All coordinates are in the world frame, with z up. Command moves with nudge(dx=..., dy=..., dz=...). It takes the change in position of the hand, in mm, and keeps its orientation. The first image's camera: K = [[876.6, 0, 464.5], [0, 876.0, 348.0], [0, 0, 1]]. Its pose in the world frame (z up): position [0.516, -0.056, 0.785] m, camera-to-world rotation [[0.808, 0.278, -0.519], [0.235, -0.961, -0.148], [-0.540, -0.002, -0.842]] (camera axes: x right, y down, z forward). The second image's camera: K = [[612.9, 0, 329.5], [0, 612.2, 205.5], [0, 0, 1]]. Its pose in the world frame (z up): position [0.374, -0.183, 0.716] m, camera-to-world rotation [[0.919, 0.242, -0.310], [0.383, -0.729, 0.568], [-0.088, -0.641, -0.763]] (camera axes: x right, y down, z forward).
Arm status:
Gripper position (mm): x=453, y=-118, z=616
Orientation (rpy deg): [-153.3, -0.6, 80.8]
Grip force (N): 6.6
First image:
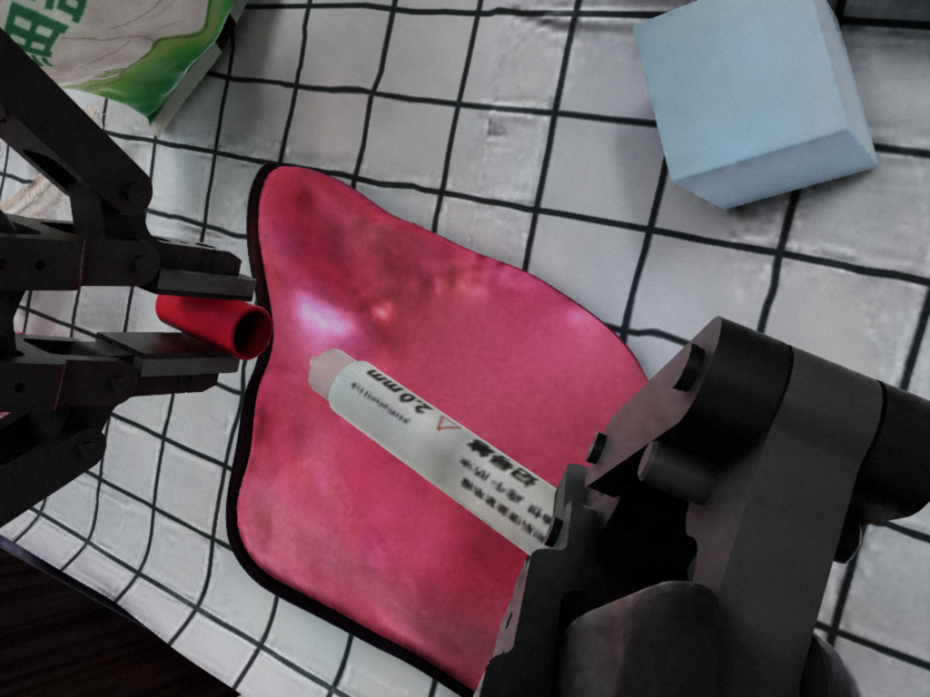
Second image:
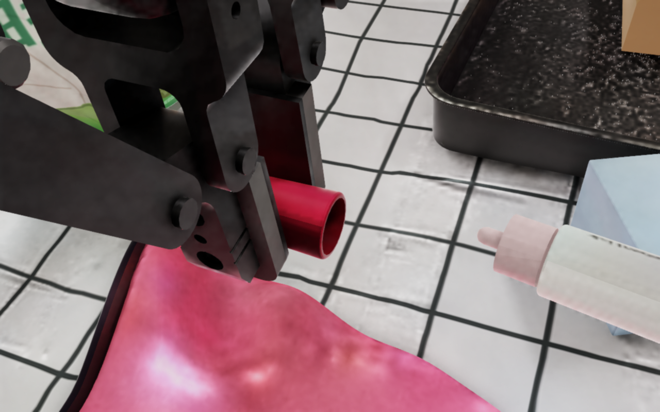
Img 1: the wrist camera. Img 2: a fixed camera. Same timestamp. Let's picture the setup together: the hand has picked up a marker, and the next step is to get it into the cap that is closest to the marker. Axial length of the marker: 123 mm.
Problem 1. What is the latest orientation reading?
[-153.3, -0.6, 80.8]
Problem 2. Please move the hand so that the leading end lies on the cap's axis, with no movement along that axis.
nudge(dx=0, dy=-2, dz=-9)
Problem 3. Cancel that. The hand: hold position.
nudge(dx=0, dy=0, dz=0)
